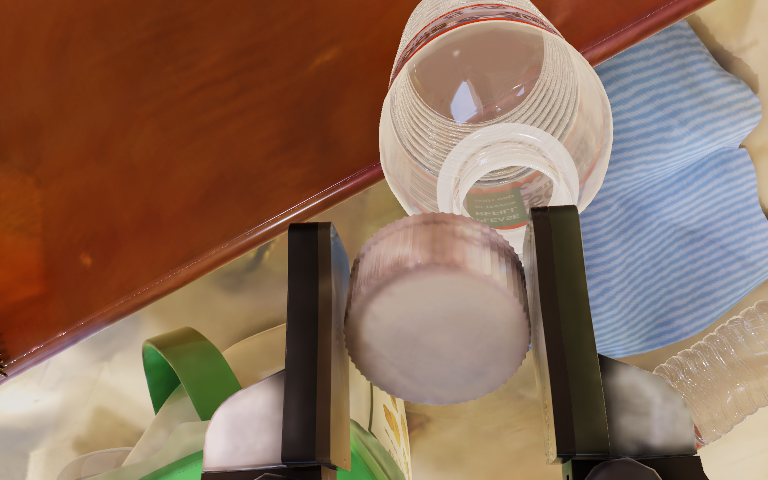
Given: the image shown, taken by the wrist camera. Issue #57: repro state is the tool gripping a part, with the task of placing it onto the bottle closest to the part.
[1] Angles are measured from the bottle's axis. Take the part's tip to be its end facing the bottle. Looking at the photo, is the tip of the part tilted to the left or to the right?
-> To the right.
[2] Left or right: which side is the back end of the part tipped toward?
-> Left
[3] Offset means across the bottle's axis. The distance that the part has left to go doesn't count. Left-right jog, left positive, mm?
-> -16.1 mm
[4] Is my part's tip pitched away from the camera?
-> No.
